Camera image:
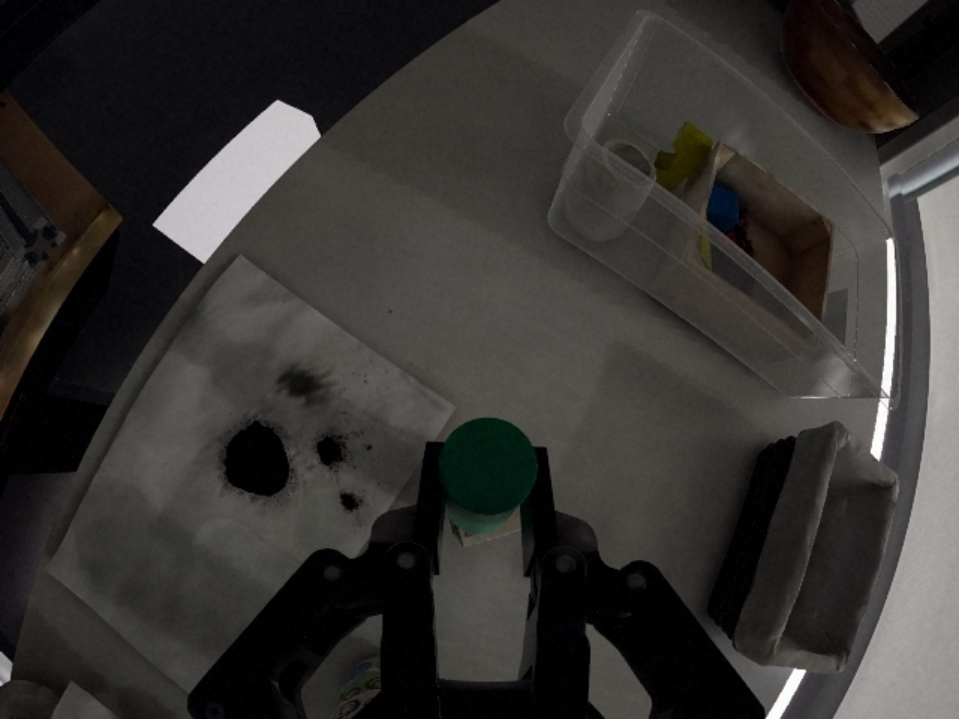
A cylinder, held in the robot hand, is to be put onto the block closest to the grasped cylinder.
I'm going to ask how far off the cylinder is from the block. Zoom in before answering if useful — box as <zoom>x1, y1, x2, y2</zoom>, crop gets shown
<zoom>410, 400, 630, 620</zoom>
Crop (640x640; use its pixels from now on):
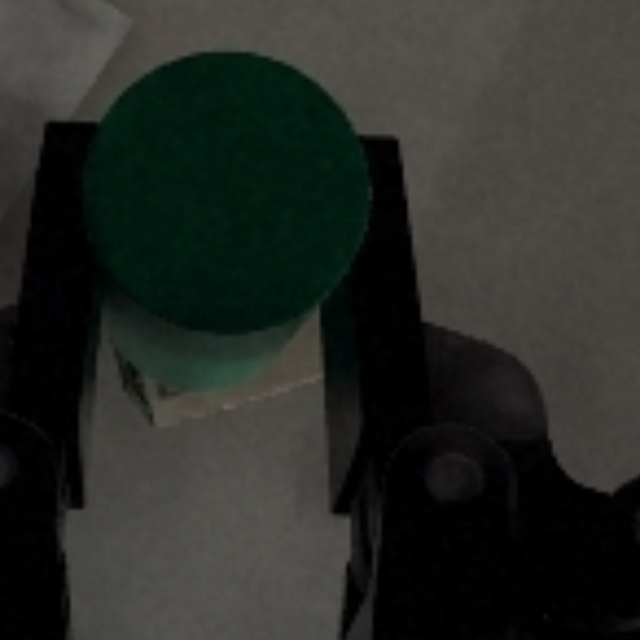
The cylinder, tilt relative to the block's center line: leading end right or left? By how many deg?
9° right
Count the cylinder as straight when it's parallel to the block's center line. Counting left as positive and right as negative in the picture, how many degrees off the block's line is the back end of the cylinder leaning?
9°
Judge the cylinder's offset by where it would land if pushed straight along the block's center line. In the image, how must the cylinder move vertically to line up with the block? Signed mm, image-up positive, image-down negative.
-3.4 mm
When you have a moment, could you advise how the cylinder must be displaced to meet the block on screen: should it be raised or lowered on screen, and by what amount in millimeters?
Lowered, 3.4 mm
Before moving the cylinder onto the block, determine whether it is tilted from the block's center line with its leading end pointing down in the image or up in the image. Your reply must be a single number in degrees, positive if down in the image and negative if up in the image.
+16
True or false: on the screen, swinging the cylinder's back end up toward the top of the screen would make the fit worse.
True
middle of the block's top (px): (227, 309)
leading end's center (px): (199, 291)
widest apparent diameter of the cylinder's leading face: 200 px
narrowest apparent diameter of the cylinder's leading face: 196 px
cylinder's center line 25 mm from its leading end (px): (209, 260)
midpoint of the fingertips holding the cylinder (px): (217, 184)
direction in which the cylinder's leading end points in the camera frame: [-0.05, 0.46, 0.89]
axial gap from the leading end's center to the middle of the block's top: 5.4 mm
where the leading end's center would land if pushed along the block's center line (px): (192, 287)
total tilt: 18°
